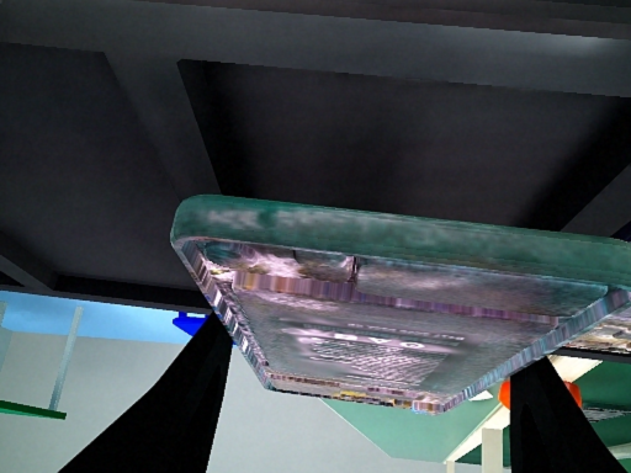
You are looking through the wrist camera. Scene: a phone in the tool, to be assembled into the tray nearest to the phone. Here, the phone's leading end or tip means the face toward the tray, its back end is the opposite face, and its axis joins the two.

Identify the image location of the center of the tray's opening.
[375, 257]

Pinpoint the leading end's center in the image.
[370, 338]

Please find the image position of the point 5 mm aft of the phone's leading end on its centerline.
[368, 355]

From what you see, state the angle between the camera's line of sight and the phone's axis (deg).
76.5°

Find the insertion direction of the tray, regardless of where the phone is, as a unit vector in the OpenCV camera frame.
[0.11, -0.92, 0.38]

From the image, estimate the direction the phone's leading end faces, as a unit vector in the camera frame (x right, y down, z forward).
[0.13, -0.91, 0.39]

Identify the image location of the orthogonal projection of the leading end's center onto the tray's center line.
[369, 342]

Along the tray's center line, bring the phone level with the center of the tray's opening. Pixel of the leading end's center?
[376, 250]

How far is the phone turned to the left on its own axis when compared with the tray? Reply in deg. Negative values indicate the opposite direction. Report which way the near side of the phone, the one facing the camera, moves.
1.0

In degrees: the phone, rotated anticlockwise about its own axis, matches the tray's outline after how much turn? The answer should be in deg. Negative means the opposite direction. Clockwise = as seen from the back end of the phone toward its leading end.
-1.0

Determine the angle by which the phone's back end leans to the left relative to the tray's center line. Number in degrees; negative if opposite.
1.2

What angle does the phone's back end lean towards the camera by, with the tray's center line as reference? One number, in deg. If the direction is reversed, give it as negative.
0.9

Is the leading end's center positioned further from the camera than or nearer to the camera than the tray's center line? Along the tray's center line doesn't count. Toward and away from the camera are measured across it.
Nearer

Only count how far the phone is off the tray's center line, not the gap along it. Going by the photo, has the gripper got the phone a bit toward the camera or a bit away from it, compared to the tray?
A bit toward the camera, 5.7 mm.

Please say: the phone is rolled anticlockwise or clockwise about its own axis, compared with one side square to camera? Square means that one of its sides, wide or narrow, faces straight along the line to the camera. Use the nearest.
Clockwise
